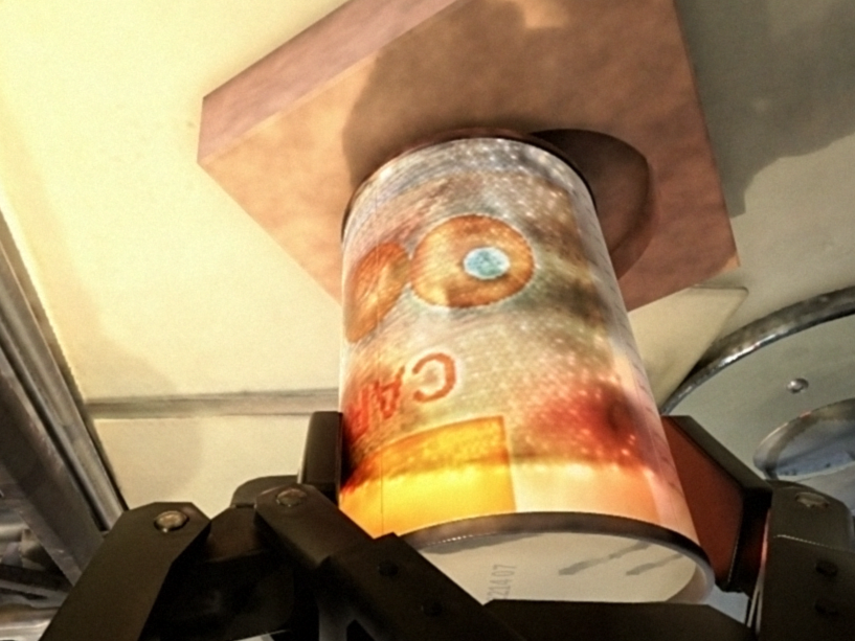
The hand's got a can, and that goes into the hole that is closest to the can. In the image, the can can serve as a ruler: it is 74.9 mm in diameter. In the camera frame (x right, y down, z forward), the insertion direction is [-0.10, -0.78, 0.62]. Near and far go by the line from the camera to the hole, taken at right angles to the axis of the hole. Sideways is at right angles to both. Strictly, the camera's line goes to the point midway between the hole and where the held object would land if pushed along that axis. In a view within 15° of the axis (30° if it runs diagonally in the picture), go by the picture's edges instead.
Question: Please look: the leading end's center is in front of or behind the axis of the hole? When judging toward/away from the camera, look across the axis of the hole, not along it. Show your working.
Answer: Leading end at (466, 236), hole at (531, 240)
Gap along the axis ≈ 4.7 mm
Pushed straight in, it lands at (463, 225)
Its miss has a component of 35.1 px toward the viewer
Scale that way ≈ 2.33 px/mm
Offset = 35.1 / 2.33 = 15.1 mm
Answer: In front
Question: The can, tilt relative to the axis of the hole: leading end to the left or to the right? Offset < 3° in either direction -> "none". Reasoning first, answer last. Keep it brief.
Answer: Leading end at (466, 236)
50 mm back along its center line: (484, 370)
If it were straight, that would be at (502, 369)
The difference has a component of 16.9 px to the left
At about 3.98 px/mm, that's 16.9 / 3.98 = 4.2 mm
Its tail end leans asin(4.2 / 50) = 5° that way, so its leading end points to the right
Answer: Right
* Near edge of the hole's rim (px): (505, 139)
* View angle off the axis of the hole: 46°
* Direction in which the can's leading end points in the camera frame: [-0.01, -0.78, 0.62]
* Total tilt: 5°
